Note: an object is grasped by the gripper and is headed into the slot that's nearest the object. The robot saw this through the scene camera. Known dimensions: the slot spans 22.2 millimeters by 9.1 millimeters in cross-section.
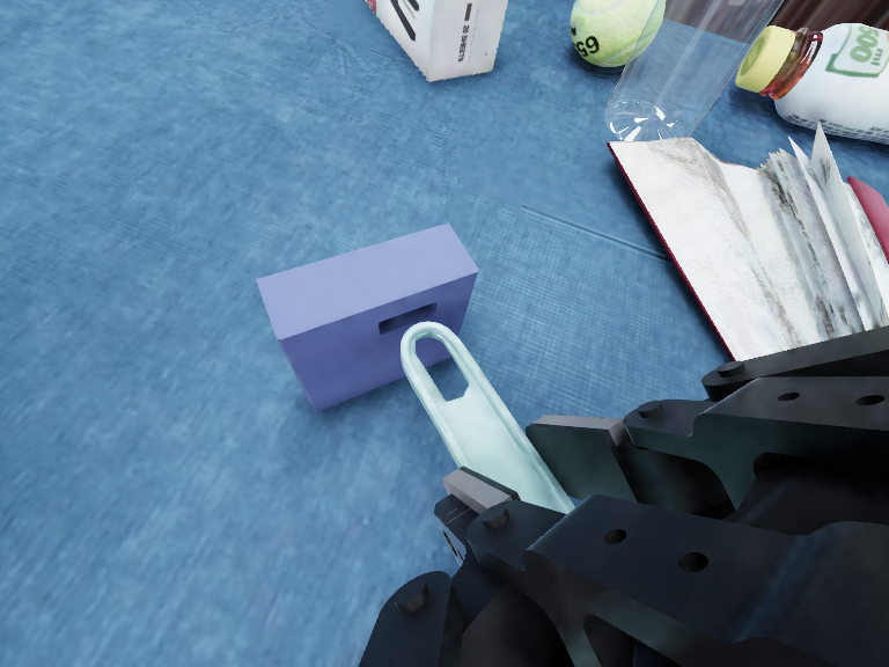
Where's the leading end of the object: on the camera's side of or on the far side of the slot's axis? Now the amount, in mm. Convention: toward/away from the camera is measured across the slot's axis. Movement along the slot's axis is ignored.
0.1 mm to the far side
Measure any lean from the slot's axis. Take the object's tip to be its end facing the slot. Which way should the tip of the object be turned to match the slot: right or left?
Right
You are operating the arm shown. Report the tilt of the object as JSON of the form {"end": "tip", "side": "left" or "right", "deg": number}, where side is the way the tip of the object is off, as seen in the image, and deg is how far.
{"end": "tip", "side": "left", "deg": 5}
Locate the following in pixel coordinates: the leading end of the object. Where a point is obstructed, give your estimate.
(414, 328)
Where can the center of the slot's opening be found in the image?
(408, 318)
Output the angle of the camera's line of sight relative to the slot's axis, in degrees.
63
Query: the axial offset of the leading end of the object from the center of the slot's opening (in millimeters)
4.6
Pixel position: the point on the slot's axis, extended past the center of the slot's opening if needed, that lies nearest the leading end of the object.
(414, 328)
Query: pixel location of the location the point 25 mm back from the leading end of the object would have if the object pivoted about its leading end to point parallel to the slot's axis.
(447, 391)
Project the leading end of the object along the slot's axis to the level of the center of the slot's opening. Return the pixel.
(409, 318)
